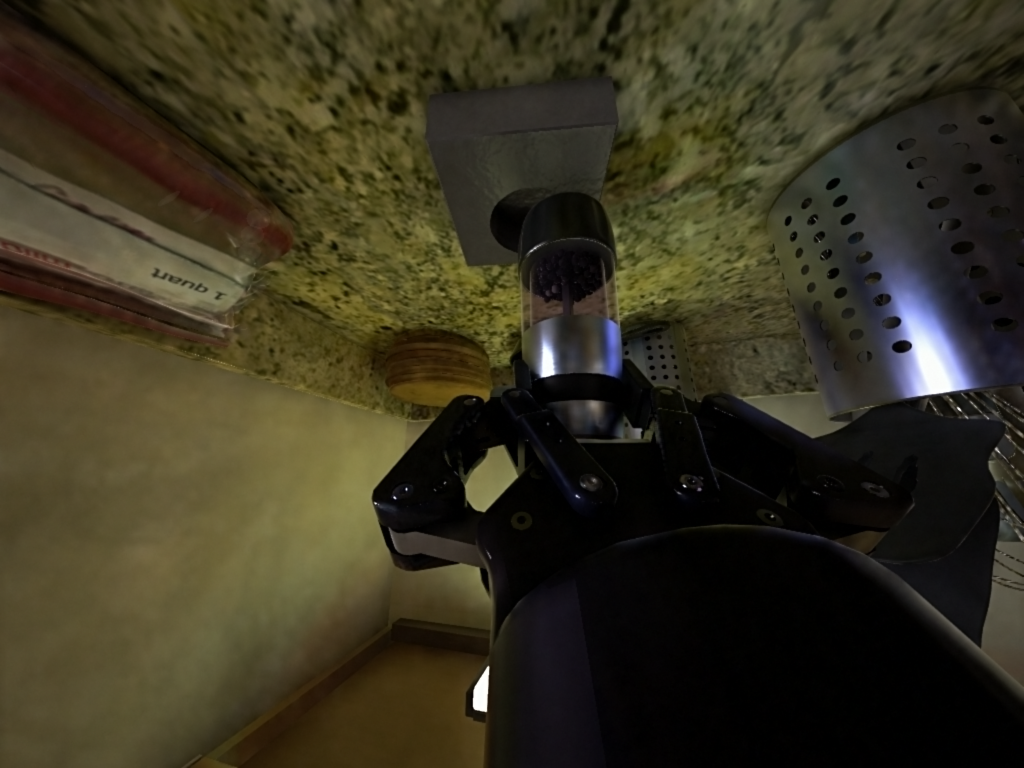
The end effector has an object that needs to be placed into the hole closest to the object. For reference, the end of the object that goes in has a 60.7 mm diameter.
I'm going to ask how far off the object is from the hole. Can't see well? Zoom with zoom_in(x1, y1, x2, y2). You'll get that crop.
zoom_in(350, 60, 810, 520)
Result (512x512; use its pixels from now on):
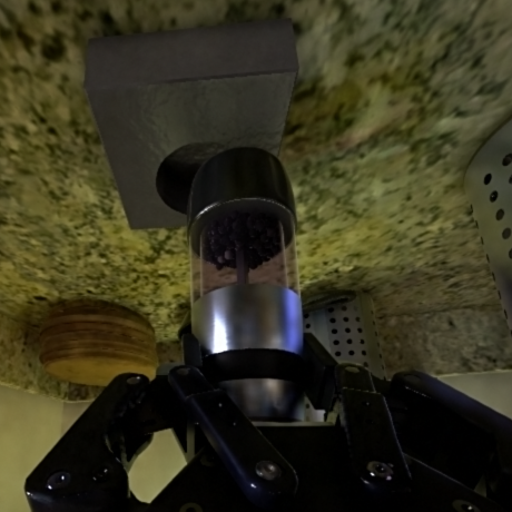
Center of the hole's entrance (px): (201, 183)
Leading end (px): (238, 186)
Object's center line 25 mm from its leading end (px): (239, 221)
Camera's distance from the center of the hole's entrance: 25.5 cm
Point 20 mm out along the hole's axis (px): (202, 208)
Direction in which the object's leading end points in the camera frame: [0.01, -0.96, 0.29]
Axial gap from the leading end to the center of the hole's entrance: 24.7 mm
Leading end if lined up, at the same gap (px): (202, 213)
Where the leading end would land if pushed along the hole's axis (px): (235, 153)
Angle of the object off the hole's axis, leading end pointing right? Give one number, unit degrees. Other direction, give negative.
1
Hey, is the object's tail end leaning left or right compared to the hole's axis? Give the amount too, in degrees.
1 degree left
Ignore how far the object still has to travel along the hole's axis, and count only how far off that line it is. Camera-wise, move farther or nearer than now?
Farther
